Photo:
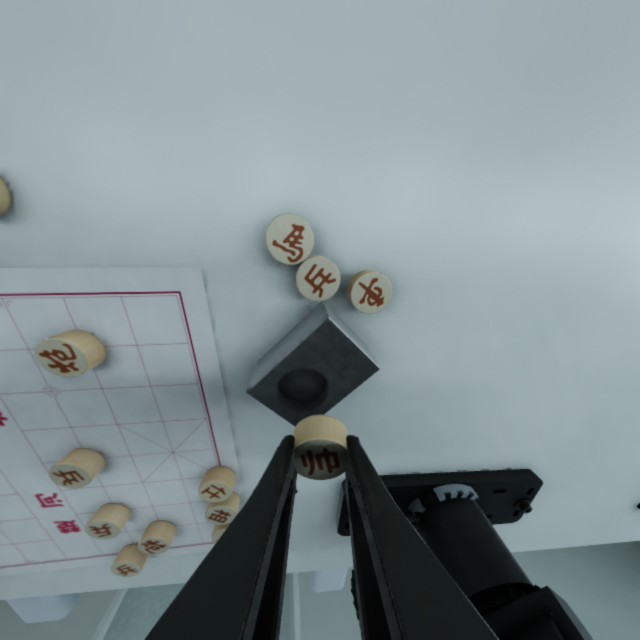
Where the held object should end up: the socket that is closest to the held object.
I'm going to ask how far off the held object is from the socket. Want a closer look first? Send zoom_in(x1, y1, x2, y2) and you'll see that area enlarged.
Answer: zoom_in(210, 350, 380, 520)
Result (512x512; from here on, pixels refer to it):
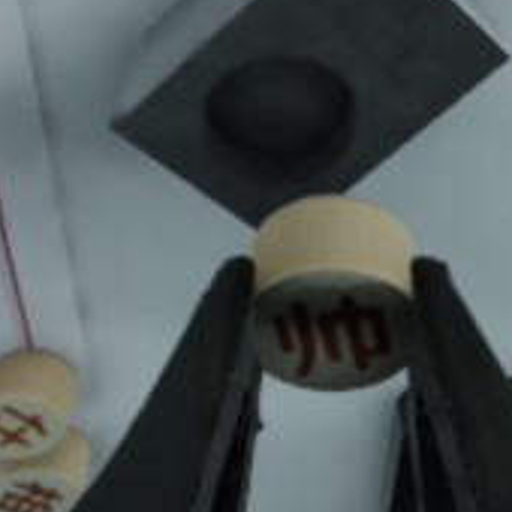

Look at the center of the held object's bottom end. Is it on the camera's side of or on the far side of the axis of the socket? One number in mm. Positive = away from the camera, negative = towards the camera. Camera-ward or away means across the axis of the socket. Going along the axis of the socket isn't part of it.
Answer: +5

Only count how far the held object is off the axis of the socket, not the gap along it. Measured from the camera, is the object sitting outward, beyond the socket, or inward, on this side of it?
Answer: Outward

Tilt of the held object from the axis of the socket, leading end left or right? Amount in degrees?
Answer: right, 5°

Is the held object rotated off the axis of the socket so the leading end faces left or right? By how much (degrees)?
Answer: right, 5°

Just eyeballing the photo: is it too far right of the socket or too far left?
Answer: It's too far right.

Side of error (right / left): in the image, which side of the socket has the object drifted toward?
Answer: Right
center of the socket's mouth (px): (279, 122)
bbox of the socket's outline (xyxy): [198, 54, 357, 185]
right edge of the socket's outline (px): (357, 115)
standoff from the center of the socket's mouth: 24 mm
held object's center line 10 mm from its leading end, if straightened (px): (339, 315)
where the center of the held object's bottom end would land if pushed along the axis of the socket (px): (320, 143)
